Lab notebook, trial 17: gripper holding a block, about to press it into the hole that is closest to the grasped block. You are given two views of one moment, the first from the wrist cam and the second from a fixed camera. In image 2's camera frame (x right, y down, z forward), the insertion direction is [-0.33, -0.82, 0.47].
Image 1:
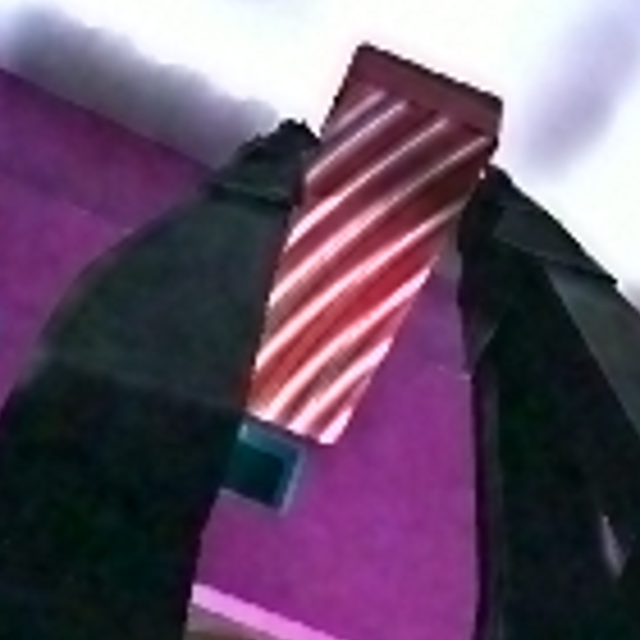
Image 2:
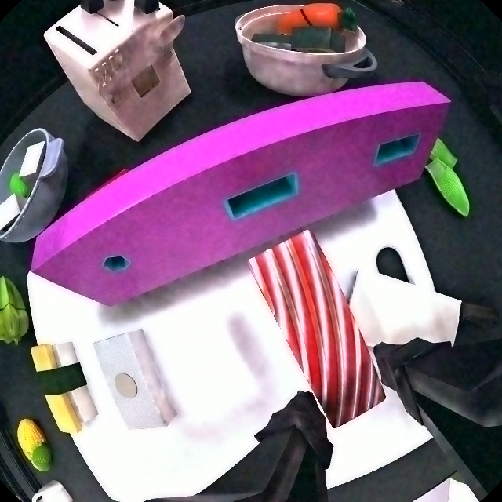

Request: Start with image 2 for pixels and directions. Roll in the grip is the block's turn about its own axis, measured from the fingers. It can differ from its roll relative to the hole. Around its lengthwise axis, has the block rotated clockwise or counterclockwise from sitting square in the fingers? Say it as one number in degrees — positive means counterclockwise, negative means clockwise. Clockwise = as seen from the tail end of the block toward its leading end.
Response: -9
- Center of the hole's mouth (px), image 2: (263, 196)
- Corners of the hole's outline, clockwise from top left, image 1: (180, 398), (300, 449), (280, 511), (155, 459)
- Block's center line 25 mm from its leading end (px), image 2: (309, 308)
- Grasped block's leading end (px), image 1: (277, 399)
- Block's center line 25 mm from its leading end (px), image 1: (321, 309)
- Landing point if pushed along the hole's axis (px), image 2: (261, 211)
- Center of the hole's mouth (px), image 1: (229, 454)
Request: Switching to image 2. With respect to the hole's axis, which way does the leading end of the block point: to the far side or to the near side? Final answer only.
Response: Near side
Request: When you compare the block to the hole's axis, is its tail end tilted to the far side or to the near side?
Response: Far side
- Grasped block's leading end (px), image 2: (277, 245)
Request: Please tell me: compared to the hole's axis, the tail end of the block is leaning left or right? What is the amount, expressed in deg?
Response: 2° right
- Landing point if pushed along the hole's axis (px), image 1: (255, 419)
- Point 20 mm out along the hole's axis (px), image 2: (285, 240)
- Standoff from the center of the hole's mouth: 1.67 cm
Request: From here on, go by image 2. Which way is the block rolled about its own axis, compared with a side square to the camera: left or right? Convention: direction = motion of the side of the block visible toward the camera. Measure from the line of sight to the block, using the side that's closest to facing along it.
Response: Right
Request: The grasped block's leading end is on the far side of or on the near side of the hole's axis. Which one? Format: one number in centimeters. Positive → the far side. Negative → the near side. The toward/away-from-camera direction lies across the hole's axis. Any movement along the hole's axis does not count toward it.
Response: 0.74
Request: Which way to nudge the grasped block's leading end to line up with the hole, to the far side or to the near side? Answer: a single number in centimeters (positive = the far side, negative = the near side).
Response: -0.74
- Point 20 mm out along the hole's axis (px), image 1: (255, 431)
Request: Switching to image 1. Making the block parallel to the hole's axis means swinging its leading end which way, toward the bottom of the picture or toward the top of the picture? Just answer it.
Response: Up
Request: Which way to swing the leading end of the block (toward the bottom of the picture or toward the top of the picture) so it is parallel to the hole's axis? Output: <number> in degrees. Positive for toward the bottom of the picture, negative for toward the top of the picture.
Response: -23
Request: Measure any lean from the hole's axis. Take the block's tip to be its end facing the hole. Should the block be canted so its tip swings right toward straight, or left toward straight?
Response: Right
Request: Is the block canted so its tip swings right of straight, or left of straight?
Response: Left
